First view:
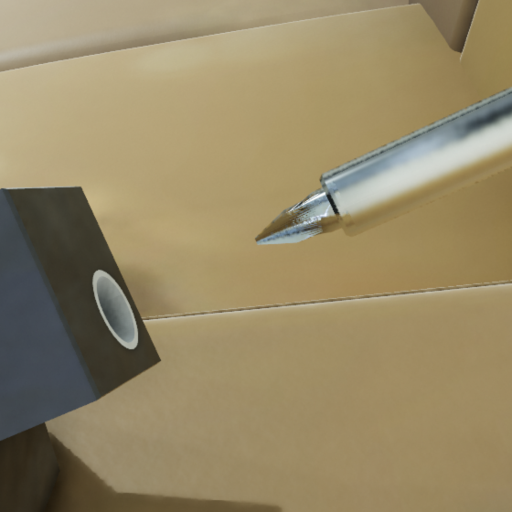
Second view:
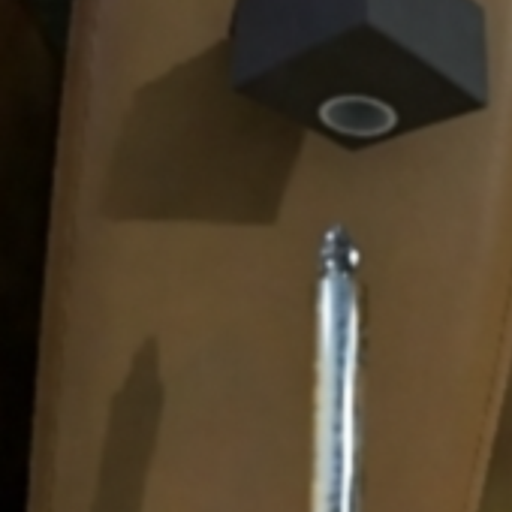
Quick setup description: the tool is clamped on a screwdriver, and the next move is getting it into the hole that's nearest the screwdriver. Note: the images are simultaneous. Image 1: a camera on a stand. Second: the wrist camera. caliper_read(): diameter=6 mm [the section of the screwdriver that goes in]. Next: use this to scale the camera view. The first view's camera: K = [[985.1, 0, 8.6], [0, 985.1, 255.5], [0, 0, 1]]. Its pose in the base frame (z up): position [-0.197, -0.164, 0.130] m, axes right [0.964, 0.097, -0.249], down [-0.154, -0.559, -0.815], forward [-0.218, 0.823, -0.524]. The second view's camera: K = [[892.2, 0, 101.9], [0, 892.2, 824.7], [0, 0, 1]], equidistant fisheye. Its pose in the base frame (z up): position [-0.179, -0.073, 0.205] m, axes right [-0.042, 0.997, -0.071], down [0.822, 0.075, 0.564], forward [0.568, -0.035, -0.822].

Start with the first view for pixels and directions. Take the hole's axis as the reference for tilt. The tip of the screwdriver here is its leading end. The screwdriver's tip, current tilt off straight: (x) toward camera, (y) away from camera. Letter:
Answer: x
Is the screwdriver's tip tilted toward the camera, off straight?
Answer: Yes.
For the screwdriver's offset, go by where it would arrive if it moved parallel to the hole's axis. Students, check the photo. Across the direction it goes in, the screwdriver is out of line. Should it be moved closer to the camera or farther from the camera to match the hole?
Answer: Farther
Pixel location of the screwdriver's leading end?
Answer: (256, 241)
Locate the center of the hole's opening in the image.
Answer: (115, 309)
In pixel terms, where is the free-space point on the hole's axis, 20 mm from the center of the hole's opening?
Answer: (235, 254)
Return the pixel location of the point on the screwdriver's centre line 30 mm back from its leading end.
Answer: (474, 143)
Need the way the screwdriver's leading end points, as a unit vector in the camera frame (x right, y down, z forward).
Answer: [-0.85, 0.41, 0.33]
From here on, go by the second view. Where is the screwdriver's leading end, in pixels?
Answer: (337, 223)
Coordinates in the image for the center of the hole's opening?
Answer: (358, 116)
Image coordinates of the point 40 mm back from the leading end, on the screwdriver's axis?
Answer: (336, 456)
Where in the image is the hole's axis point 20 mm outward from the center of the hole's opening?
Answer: (355, 210)
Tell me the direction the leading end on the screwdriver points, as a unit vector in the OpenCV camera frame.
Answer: [0.02, -0.95, -0.30]
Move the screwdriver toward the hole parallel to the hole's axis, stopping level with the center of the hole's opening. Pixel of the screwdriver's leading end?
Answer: (341, 105)
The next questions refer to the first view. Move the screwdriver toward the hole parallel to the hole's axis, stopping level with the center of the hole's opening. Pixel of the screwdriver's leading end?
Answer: (105, 310)
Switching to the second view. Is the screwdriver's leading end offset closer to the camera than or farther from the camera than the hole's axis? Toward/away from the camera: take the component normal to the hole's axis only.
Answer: Closer
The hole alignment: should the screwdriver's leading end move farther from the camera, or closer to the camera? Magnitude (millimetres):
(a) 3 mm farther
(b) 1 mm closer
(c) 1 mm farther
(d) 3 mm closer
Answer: a
